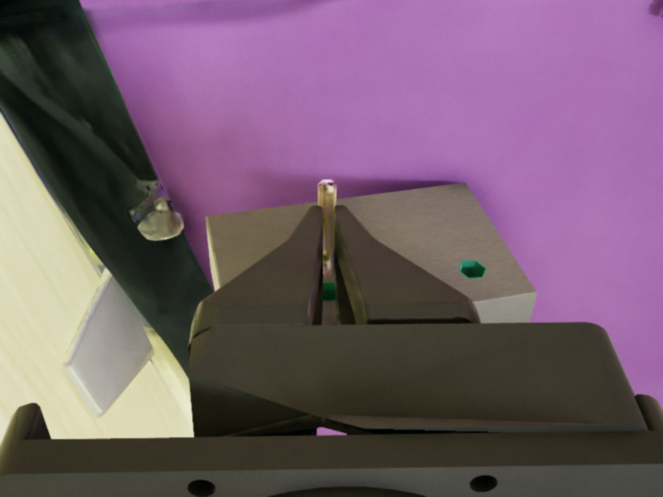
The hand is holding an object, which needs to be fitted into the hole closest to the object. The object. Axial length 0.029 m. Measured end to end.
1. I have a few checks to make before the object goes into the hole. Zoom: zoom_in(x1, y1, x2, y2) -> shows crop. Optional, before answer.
zoom_in(190, 130, 380, 320)
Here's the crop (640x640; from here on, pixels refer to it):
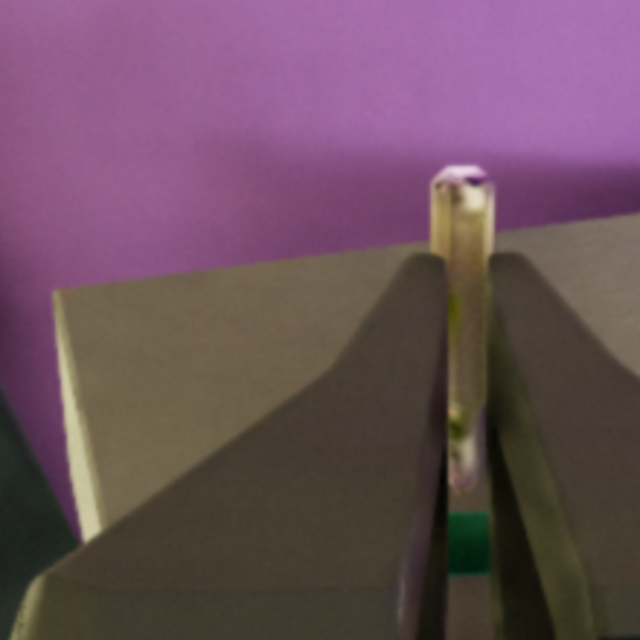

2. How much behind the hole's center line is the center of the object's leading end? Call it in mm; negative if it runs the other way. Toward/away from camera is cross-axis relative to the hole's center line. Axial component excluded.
-2

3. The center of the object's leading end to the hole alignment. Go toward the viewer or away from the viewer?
away

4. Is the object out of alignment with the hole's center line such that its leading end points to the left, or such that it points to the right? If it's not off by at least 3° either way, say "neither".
neither

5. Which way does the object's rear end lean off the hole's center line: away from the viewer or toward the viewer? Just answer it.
away

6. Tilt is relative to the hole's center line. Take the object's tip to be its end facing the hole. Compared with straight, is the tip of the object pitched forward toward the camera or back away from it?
The tip is pitched forward toward the camera.
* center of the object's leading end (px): (462, 492)
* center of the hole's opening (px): (467, 543)
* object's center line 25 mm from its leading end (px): (463, 227)
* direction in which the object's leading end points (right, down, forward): [-0.01, 0.84, 0.55]
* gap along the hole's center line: 8 mm
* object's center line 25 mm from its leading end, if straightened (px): (470, 250)
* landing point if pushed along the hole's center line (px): (460, 560)
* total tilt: 8°
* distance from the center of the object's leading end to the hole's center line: 2 mm
